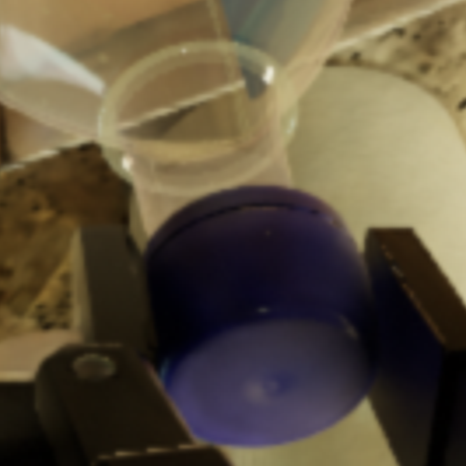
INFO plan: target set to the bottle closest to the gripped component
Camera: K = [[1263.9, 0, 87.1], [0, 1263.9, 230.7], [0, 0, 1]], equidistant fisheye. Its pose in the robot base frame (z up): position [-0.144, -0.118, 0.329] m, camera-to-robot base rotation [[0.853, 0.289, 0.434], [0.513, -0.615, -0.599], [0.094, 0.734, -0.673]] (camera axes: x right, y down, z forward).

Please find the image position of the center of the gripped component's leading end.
(247, 262)
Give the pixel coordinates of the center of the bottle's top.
(218, 207)
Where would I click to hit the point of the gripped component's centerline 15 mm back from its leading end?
(262, 345)
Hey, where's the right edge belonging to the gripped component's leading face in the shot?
(354, 240)
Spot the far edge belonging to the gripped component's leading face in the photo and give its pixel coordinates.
(262, 331)
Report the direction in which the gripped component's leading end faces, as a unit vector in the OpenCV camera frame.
[-0.05, -0.69, 0.72]
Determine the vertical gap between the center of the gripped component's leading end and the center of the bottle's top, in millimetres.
15.4
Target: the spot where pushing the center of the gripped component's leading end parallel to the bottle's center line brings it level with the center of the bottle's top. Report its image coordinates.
(228, 182)
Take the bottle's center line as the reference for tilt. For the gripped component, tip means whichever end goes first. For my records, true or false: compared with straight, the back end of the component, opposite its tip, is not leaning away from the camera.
True
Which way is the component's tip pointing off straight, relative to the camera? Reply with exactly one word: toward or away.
away
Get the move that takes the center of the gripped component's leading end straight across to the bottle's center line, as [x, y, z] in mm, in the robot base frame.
[1.9, -5.1, 0.0]
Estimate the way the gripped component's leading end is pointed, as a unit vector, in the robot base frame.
[0.07, -0.03, -1.00]
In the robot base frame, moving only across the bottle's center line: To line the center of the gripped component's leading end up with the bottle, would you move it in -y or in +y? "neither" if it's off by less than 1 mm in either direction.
-y
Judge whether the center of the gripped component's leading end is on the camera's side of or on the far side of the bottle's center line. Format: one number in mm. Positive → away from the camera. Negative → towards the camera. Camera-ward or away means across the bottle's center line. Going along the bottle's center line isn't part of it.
-4.9
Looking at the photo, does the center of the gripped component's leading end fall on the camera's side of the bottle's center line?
Yes
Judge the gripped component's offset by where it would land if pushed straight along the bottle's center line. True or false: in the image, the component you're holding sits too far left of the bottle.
False
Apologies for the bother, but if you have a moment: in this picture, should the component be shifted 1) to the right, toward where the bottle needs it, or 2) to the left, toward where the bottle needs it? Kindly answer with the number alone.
2
